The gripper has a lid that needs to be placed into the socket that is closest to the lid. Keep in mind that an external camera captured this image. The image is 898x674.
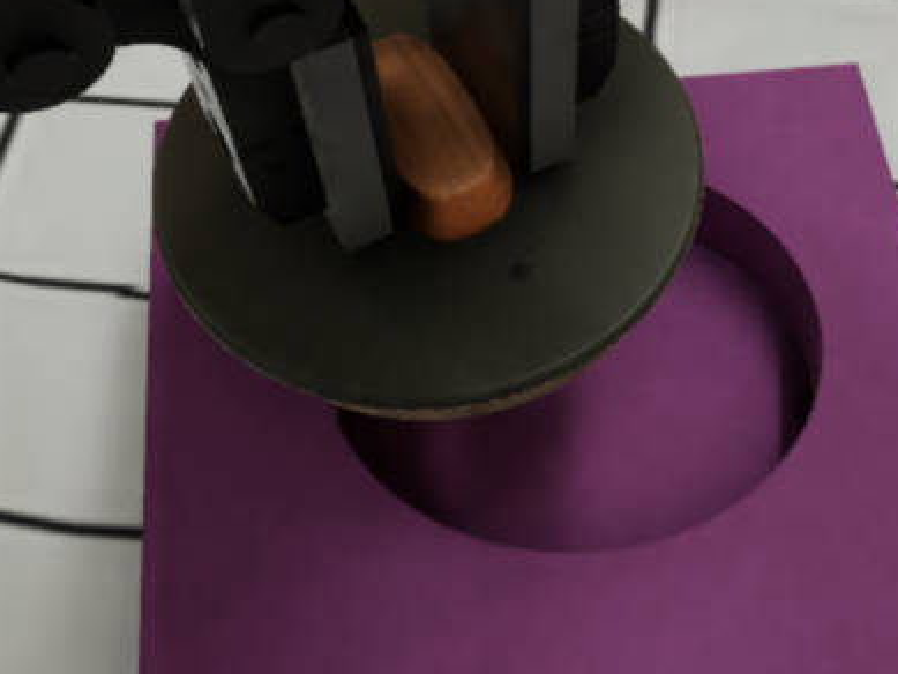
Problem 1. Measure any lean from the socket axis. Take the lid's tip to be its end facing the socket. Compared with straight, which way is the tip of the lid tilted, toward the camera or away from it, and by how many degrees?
Away from the camera, 6°
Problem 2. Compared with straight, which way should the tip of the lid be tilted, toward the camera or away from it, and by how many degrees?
Toward the camera, 6°
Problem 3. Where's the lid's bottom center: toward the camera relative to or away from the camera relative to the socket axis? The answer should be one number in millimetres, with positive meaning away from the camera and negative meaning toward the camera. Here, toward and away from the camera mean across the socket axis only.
5.6
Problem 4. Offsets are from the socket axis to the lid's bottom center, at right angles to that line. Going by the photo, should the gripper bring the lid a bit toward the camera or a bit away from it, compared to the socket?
A bit toward the camera, 5.6 mm.
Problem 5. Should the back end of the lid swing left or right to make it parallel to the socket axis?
right
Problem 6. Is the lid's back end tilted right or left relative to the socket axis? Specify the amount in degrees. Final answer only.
2° left
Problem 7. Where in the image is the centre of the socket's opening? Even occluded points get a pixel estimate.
[575, 337]
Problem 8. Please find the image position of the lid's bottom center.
[443, 225]
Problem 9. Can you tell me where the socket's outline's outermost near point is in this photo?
[600, 551]
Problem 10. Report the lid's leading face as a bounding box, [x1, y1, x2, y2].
[211, 50, 668, 423]
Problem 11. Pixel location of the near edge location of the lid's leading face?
[457, 423]
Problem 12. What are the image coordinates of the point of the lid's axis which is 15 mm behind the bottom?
[426, 145]
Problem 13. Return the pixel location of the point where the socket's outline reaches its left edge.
[323, 358]
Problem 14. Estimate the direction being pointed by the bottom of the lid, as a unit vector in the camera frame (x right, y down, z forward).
[-0.03, 0.47, 0.88]
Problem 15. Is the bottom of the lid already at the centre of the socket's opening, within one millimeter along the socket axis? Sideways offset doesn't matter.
no
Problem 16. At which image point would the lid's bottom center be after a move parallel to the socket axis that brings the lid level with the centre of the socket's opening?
[454, 311]
